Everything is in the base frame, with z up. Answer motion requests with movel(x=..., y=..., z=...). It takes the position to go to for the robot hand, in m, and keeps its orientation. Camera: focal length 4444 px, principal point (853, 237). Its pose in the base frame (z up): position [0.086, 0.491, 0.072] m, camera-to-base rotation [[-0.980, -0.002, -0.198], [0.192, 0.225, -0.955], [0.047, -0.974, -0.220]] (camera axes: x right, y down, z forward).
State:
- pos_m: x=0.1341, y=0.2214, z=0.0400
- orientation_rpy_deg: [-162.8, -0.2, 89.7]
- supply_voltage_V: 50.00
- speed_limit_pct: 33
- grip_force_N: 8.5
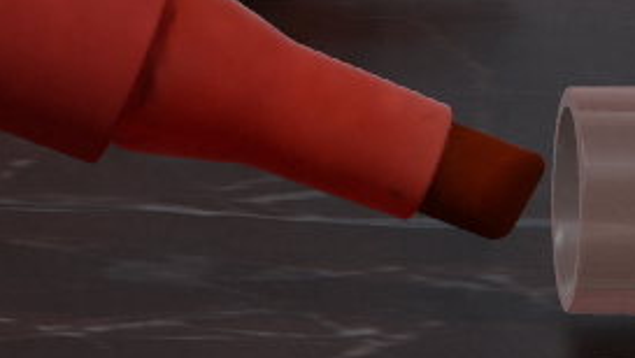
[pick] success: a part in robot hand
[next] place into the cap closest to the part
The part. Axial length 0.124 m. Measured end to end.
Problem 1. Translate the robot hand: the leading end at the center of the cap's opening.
movel(x=0.1317, y=0.2195, z=0.0398)

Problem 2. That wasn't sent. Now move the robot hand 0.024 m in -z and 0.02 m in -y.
movel(x=0.1341, y=0.2014, z=0.0160)
